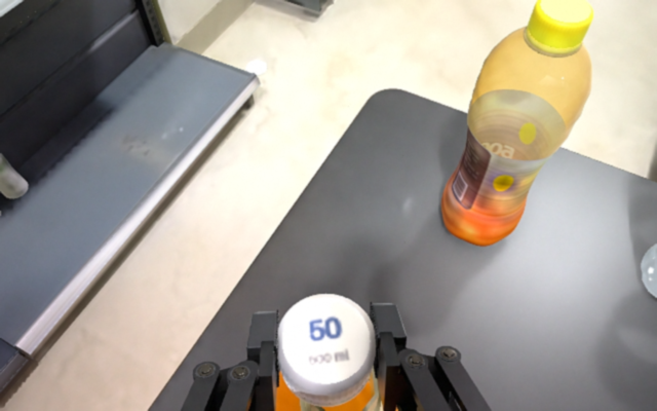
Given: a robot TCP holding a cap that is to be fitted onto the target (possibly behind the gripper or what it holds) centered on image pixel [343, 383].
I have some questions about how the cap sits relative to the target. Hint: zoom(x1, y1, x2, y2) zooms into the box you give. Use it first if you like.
zoom(260, 211, 460, 411)
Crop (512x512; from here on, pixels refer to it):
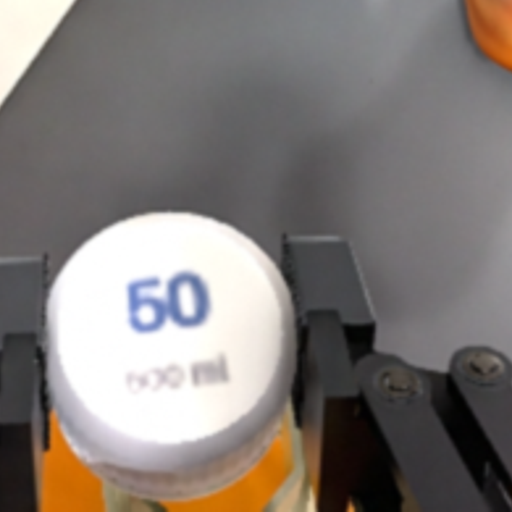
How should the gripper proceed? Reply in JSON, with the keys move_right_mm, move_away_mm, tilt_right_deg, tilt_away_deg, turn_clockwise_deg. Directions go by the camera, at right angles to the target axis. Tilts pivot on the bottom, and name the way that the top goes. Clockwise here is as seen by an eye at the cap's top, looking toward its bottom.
{"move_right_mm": 5.6, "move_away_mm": -5.8, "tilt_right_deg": -1, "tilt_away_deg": 1, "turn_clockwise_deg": 0}
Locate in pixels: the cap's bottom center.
[170, 376]
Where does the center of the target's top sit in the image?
[213, 441]
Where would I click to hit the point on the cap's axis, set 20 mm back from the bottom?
[169, 328]
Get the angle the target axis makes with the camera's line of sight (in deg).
14 degrees
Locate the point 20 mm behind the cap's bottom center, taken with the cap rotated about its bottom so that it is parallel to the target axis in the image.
[166, 326]
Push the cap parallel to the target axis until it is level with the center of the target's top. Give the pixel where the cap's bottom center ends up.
[172, 401]
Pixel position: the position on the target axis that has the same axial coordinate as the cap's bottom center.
[213, 418]
